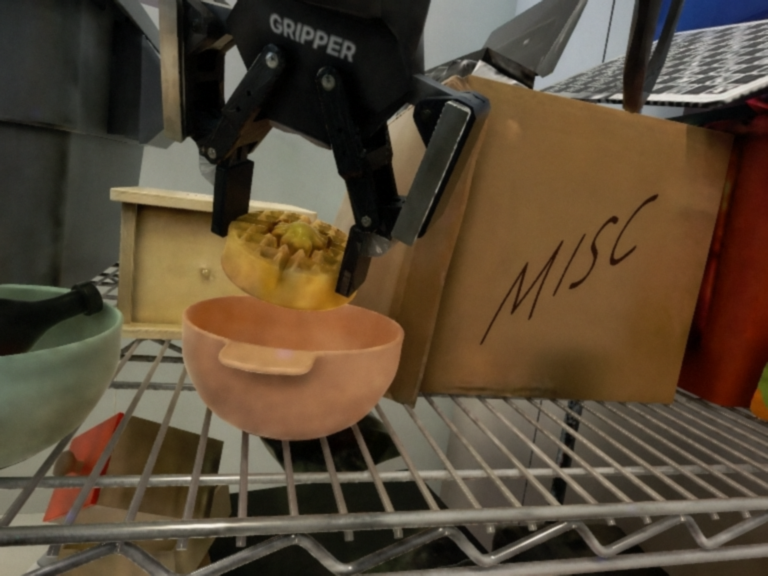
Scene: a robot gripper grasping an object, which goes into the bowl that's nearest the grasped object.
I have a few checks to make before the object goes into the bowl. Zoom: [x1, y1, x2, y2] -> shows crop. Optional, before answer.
[60, 10, 500, 450]
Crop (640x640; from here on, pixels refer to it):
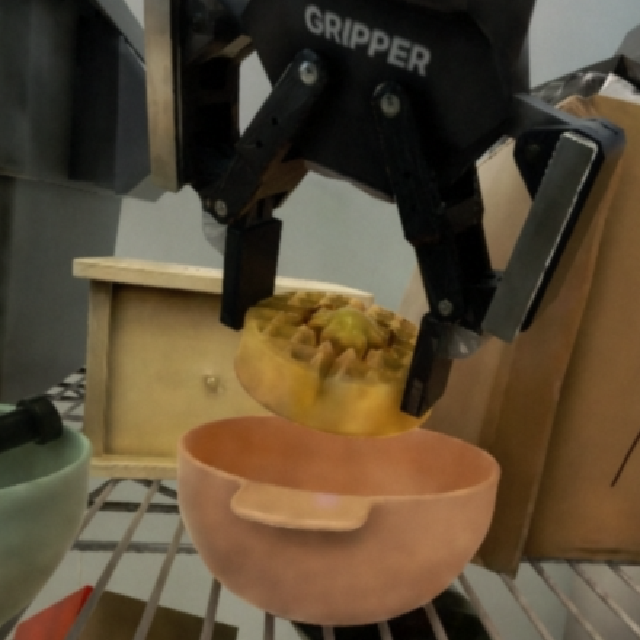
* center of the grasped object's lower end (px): (335, 385)
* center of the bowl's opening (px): (345, 448)
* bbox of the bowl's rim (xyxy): [185, 415, 494, 495]
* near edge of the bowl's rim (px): (343, 494)
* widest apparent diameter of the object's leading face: 197 px
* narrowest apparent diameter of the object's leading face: 94 px
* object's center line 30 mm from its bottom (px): (353, 313)
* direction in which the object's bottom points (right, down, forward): [-0.30, 0.84, 0.46]
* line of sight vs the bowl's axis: 76°
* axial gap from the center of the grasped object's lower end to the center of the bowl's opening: 23.6 mm
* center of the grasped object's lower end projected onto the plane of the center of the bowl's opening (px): (329, 446)
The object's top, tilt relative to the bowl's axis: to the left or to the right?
right
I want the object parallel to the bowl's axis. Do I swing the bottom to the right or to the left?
right
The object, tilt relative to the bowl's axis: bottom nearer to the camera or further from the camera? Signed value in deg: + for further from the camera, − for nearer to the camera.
+20
